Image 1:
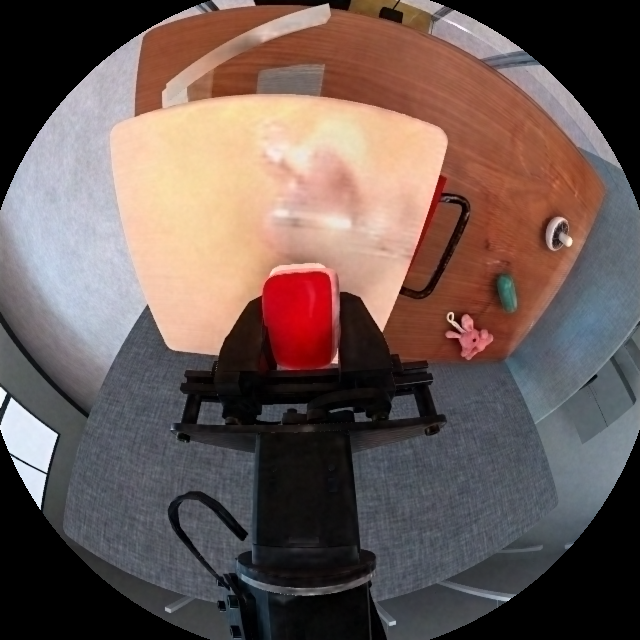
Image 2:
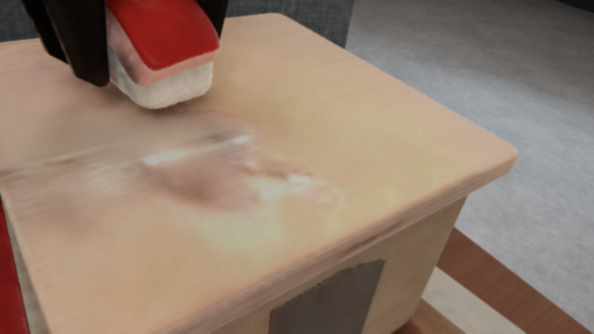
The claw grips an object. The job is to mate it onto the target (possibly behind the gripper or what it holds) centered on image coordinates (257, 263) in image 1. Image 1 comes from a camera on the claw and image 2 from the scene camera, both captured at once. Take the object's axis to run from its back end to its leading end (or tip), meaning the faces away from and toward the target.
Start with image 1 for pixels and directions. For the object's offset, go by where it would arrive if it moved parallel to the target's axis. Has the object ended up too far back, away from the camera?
Yes

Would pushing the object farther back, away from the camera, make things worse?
Yes

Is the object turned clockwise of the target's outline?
No.

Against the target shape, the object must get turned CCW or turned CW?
CW

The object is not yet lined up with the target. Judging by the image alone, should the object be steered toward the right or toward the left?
Toward the left

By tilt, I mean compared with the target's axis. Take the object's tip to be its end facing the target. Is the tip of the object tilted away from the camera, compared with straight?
Yes
